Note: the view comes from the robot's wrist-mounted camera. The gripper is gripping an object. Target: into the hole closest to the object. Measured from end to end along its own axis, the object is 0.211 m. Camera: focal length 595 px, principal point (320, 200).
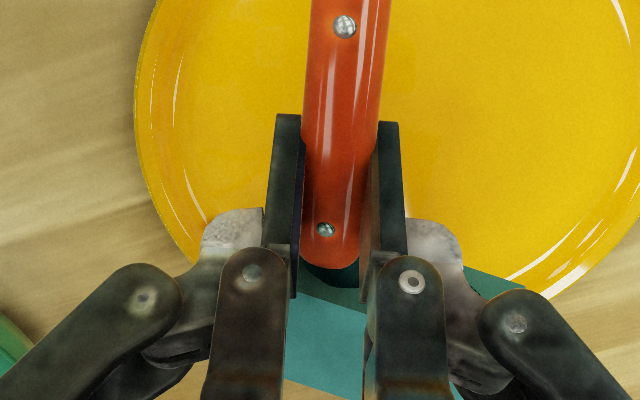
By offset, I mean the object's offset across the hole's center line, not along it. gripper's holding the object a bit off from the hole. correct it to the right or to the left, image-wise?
to the right

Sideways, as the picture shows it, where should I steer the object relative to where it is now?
Further right

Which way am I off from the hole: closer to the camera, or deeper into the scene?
Closer to the camera.

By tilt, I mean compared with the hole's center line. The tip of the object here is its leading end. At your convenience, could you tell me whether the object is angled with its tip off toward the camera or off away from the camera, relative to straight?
Toward

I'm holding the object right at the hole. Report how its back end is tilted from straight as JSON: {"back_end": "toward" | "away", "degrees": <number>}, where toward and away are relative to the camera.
{"back_end": "away", "degrees": 4}

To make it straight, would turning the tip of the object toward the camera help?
No

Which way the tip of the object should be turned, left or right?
It should be turned to the left.
